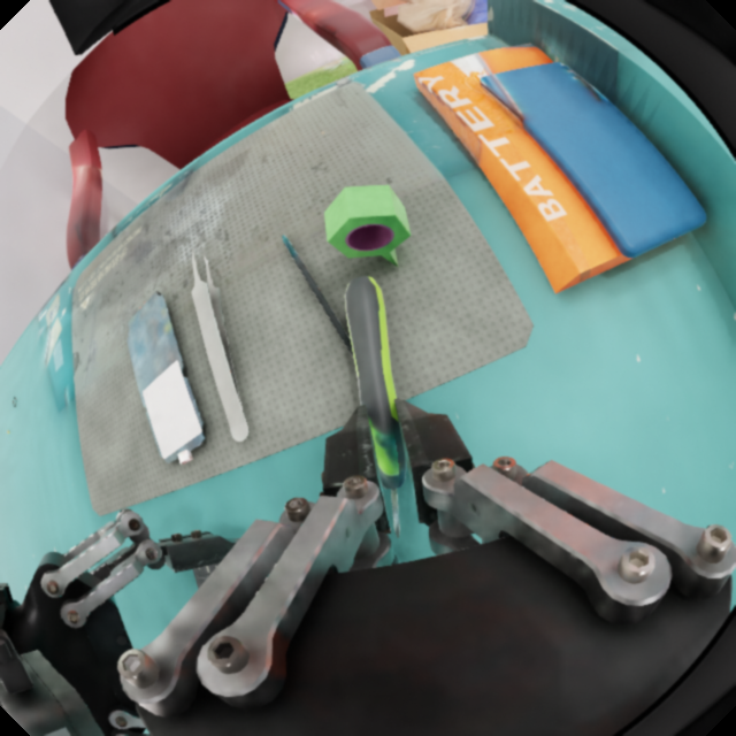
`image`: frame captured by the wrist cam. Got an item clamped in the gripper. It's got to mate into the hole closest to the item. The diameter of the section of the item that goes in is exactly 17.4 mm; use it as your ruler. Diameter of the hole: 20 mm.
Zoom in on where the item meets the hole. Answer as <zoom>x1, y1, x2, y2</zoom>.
<zoom>250, 150, 520, 420</zoom>
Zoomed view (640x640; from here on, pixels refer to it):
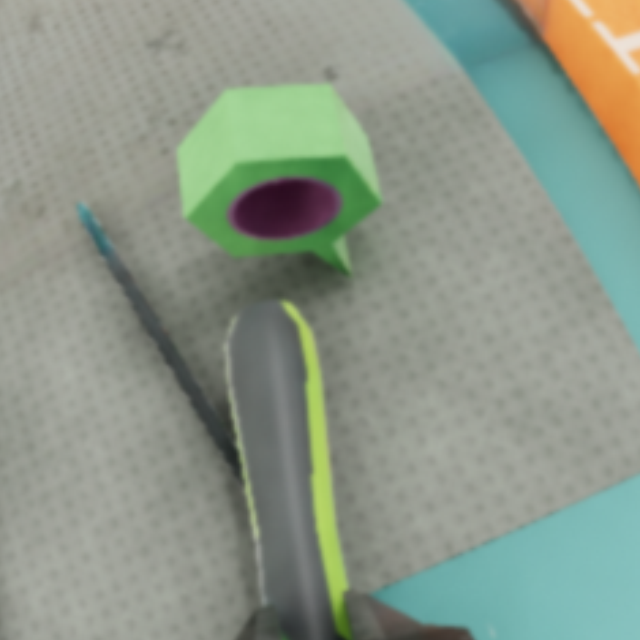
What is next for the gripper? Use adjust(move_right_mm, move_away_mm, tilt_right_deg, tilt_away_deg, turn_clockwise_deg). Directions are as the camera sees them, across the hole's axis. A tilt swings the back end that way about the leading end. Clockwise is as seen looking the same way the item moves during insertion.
adjust(6.8, -9.8, 0, 0, 0)
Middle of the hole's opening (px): x=284, y=210
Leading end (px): x=264, y=310
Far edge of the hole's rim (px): x=288, y=236
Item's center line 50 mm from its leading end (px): x=302, y=563
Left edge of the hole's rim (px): x=233, y=218
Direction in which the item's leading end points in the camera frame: [-0.14, -0.97, 0.20]
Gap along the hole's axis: 16.1 mm
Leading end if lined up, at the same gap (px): x=296, y=281
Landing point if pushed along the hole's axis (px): x=254, y=240
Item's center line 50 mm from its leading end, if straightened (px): x=300, y=563
